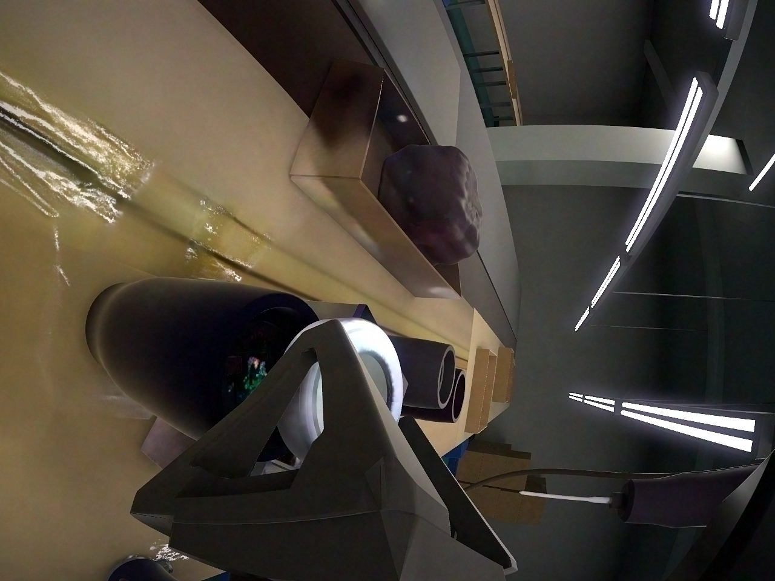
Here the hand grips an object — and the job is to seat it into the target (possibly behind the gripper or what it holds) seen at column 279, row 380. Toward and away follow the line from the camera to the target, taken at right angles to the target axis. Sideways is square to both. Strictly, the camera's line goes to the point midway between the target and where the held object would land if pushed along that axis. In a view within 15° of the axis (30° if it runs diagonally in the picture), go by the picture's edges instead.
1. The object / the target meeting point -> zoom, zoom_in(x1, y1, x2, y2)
zoom_in(160, 250, 450, 540)
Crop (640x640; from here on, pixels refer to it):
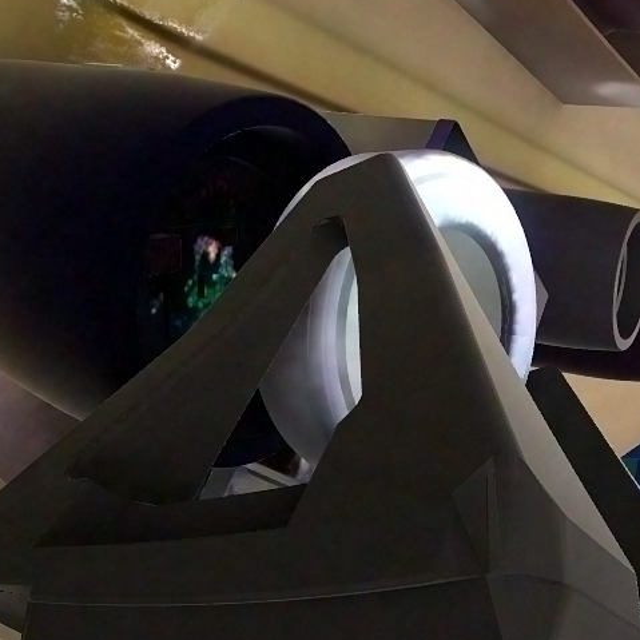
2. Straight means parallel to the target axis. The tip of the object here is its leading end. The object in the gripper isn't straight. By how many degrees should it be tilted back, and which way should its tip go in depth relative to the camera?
11°, tip toward the camera
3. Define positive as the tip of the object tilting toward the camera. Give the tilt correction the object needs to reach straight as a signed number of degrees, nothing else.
11
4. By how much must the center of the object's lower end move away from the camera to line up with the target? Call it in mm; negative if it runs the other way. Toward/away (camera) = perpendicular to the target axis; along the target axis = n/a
-5
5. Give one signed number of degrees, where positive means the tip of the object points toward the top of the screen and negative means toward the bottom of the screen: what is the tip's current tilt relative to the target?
-5
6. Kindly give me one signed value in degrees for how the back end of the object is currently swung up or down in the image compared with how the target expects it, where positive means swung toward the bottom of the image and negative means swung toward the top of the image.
-5°
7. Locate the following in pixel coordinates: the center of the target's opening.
(264, 287)
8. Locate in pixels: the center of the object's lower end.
(383, 318)
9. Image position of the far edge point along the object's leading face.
(479, 337)
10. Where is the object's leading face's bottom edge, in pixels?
(358, 479)
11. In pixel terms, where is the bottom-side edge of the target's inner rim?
(229, 441)
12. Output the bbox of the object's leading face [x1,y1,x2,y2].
[251, 152, 481, 479]
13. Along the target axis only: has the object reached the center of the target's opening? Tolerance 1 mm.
No
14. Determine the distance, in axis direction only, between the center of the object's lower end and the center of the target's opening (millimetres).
24 mm
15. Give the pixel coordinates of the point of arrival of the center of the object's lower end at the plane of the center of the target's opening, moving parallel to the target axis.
(282, 292)
